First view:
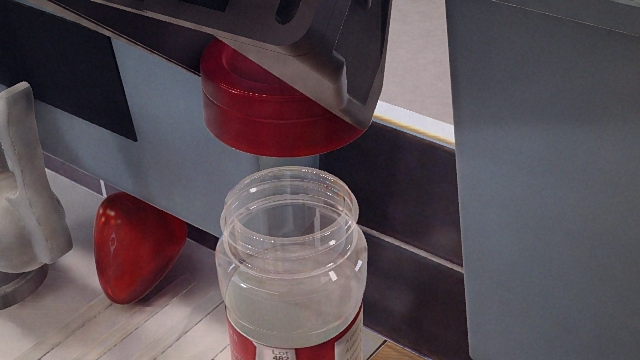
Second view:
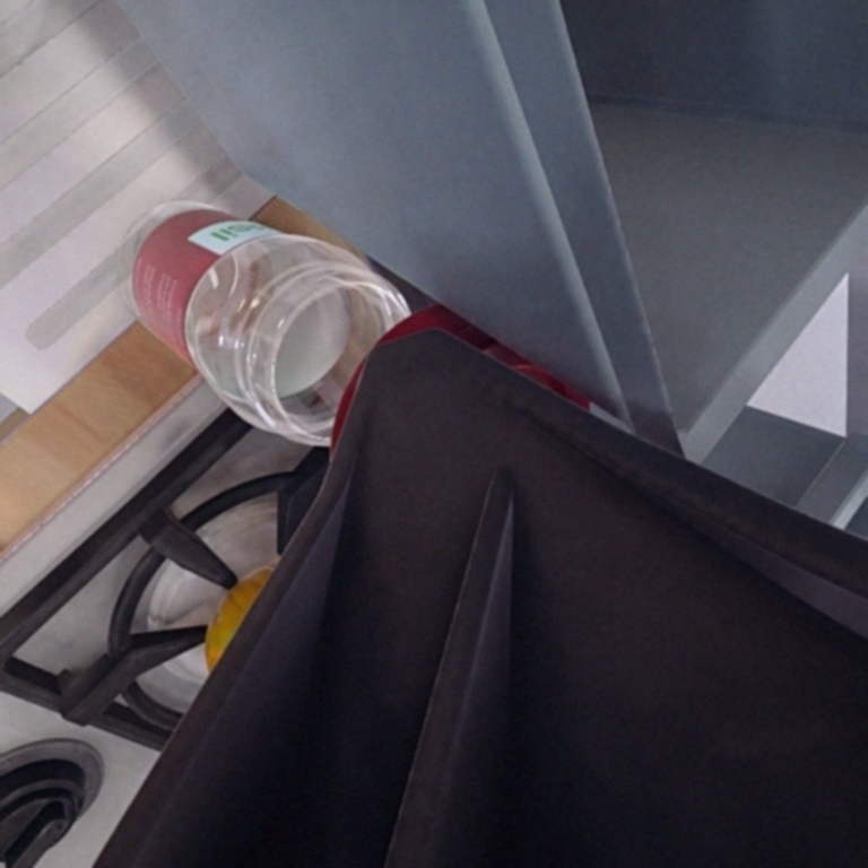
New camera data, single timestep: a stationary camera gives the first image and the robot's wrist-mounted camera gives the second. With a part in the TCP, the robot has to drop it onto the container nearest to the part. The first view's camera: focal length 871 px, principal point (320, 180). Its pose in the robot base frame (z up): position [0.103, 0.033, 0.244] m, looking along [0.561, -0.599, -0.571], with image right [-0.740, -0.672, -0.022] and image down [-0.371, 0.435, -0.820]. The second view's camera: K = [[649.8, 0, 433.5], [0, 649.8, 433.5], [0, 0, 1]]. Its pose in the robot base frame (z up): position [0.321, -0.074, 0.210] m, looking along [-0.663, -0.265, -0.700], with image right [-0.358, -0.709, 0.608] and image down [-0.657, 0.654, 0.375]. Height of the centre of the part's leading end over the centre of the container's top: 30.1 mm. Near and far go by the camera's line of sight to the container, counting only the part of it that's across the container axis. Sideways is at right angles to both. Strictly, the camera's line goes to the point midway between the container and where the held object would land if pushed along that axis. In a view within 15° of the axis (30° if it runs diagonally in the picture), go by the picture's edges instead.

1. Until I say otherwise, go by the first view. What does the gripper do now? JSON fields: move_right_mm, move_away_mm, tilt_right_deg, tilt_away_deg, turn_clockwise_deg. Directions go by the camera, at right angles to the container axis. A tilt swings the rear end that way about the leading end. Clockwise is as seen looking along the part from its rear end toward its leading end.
{"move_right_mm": -1.3, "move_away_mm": 1.2, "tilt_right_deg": -1, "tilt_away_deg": 0, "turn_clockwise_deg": 0}
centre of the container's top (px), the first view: (288, 201)
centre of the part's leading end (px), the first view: (288, 111)
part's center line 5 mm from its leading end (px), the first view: (288, 95)
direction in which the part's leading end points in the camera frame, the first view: [0.01, 0.82, 0.57]
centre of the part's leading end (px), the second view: (438, 423)
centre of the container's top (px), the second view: (346, 365)
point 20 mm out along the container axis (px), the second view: (401, 397)
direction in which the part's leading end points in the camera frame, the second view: [-0.62, -0.38, 0.69]
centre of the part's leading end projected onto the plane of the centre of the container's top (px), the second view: (351, 371)
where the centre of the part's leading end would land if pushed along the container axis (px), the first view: (293, 203)
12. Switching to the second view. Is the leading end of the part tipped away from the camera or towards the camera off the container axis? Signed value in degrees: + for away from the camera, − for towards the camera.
-1
